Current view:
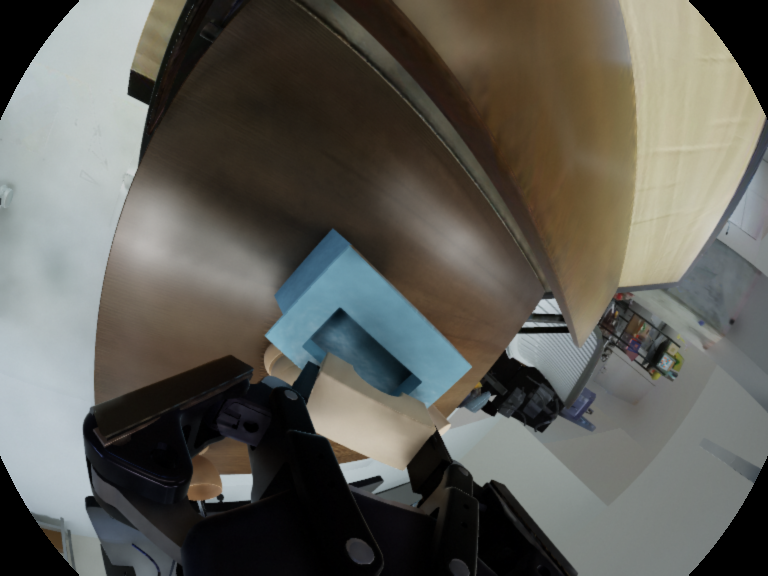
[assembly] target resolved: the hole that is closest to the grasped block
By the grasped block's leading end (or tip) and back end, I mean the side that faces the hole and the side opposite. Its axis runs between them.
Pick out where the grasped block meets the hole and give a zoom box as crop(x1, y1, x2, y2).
crop(160, 250, 430, 520)
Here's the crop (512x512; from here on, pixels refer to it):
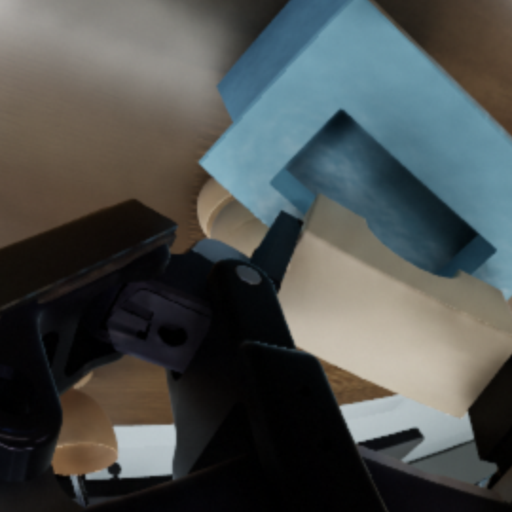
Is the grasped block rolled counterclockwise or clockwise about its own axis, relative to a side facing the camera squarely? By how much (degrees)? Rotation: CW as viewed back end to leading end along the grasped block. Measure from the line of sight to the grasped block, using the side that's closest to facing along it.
Clockwise, 31 degrees
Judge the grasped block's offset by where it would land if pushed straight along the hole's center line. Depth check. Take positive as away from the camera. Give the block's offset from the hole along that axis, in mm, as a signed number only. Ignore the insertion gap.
+19.2
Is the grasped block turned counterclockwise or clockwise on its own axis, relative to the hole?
Counterclockwise
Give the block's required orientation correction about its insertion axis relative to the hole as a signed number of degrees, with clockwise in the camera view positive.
13°
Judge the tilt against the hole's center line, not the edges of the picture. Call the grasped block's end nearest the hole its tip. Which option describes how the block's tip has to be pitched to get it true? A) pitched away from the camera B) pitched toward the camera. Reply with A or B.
B
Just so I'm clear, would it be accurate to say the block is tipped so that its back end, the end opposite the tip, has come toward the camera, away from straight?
Yes
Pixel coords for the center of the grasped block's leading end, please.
(387, 284)
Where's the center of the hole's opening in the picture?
(385, 219)
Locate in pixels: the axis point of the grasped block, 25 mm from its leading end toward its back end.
(388, 328)
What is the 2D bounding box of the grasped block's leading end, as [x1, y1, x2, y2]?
[270, 191, 502, 361]
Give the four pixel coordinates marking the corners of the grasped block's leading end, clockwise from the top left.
(318, 191), (502, 289), (449, 361), (270, 272)
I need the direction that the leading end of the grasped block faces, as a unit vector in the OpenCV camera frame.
[-0.07, -0.07, 0.99]
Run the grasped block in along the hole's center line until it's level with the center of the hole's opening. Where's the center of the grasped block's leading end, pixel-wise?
(387, 278)
